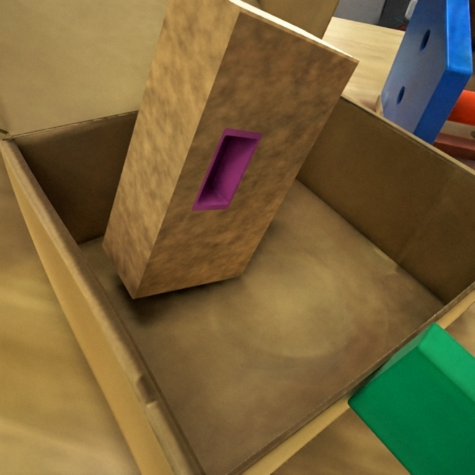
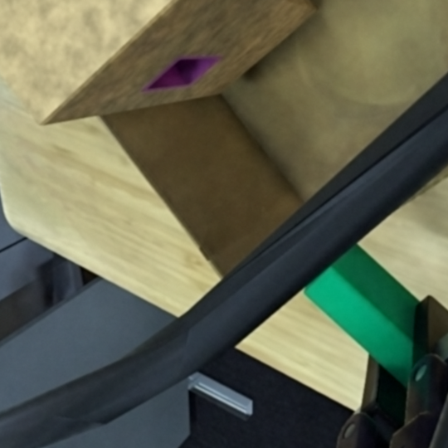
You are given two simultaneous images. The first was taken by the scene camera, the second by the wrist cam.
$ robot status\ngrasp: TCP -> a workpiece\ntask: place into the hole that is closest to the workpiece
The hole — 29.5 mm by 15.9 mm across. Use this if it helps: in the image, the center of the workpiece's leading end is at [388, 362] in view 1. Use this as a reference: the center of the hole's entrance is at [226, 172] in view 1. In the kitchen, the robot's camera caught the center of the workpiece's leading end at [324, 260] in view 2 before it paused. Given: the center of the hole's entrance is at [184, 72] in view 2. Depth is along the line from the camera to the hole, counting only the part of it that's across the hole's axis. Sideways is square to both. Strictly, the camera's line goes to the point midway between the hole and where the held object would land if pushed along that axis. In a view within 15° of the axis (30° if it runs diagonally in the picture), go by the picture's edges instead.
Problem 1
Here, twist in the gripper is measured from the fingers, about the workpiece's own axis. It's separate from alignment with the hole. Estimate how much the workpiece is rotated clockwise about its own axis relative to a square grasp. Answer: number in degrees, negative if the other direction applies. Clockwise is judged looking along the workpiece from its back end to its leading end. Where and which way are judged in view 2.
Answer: 0

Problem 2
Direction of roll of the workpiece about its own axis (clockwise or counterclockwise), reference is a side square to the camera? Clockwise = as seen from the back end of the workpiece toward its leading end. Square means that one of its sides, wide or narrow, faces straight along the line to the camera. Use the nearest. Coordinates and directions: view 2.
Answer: Counterclockwise

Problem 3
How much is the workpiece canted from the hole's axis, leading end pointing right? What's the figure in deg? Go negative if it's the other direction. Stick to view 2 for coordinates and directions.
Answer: -10

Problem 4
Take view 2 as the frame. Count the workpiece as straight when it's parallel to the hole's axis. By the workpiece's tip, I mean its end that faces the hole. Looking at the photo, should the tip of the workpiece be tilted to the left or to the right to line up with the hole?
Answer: To the right.

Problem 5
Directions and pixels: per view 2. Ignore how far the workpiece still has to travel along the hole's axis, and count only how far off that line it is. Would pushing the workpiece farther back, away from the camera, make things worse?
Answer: Yes

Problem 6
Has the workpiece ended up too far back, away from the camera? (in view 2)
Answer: Yes

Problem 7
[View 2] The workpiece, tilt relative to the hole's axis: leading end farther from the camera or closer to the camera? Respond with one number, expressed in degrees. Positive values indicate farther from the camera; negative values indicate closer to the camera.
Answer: 0

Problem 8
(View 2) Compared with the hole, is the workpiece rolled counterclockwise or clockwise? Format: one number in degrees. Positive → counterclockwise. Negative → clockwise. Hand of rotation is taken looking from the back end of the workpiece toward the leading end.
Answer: 2
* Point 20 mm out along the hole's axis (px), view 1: [258, 204]
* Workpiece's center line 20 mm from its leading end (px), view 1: [454, 429]
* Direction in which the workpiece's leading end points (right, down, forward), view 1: [-0.64, -0.67, 0.36]
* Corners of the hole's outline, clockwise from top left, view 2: [146, 89], [179, 59], [218, 58], [189, 84]
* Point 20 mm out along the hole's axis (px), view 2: [218, 118]
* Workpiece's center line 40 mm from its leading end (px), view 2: [406, 335]
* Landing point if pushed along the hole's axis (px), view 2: [186, 76]
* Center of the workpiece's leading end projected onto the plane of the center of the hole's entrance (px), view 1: [217, 182]

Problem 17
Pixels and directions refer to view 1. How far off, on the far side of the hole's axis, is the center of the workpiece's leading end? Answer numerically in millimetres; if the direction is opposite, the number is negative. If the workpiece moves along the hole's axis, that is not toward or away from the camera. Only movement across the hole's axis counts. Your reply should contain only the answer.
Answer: 0
